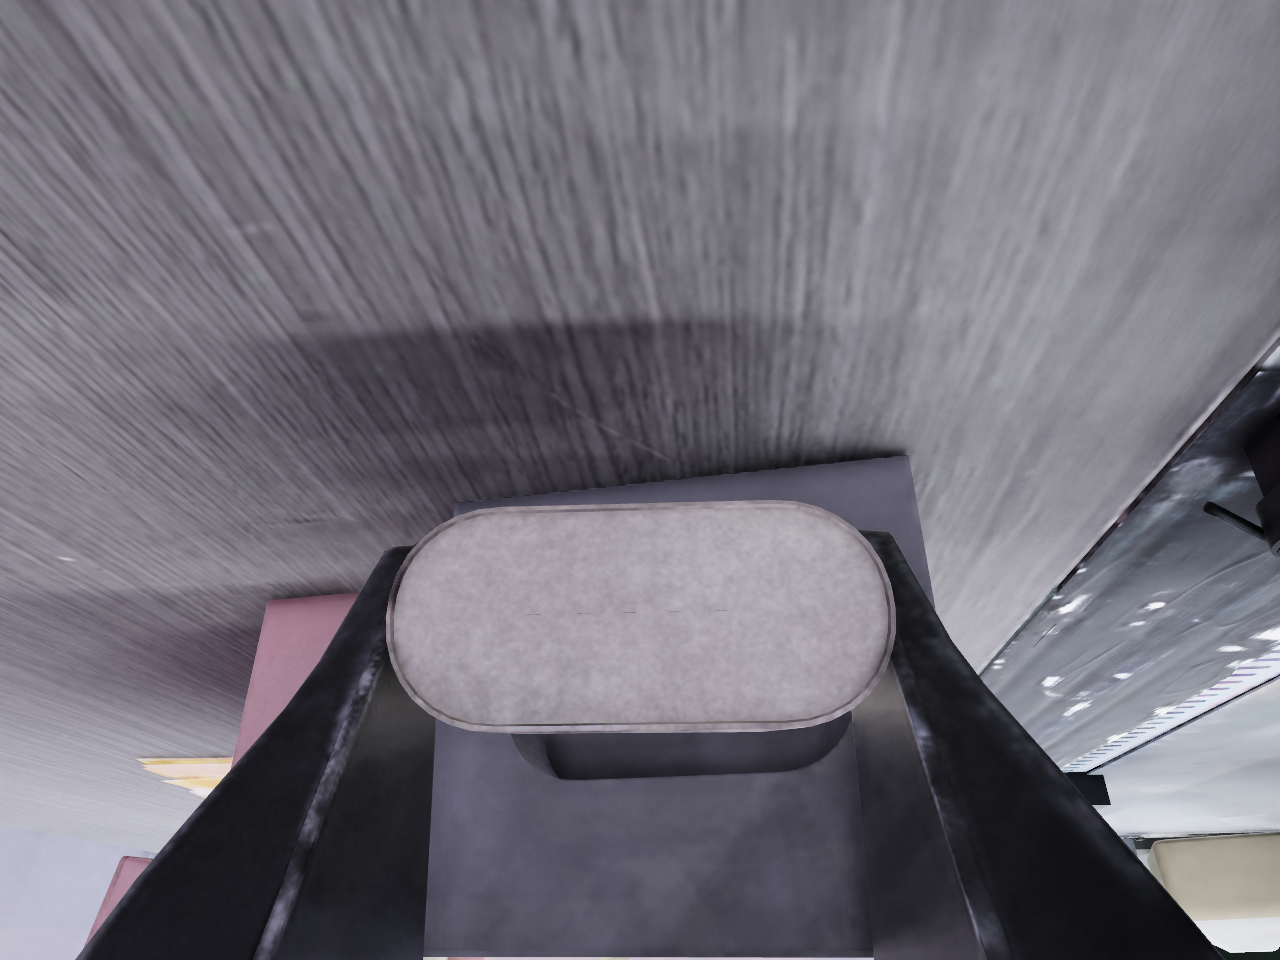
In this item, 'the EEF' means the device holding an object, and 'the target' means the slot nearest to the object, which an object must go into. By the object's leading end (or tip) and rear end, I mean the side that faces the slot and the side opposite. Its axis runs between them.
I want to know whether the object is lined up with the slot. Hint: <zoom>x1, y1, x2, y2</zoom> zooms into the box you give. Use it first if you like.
<zoom>190, 230, 910, 950</zoom>
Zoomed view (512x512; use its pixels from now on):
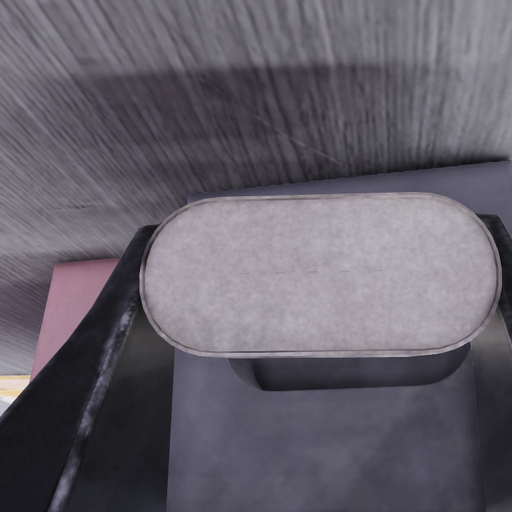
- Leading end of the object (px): [326, 294]
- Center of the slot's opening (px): [344, 328]
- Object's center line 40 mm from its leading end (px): [318, 273]
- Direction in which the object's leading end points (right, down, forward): [0.05, 0.29, 0.96]
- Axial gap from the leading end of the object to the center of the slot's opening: 24.1 mm
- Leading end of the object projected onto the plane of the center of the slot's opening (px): [343, 319]
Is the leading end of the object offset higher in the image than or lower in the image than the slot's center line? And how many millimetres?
Higher, 2.7 mm
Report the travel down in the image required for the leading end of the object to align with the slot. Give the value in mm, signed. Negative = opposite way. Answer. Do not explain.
+2.7
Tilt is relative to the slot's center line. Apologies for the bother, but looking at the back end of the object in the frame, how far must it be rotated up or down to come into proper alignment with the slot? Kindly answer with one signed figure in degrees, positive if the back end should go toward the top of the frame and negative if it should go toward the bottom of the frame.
+12°
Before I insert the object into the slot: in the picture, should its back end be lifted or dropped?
Lifted
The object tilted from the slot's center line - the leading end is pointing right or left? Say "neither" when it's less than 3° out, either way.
Left
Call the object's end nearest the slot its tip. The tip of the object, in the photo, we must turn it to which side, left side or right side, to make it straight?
right
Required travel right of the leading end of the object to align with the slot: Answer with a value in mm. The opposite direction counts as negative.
+0.1
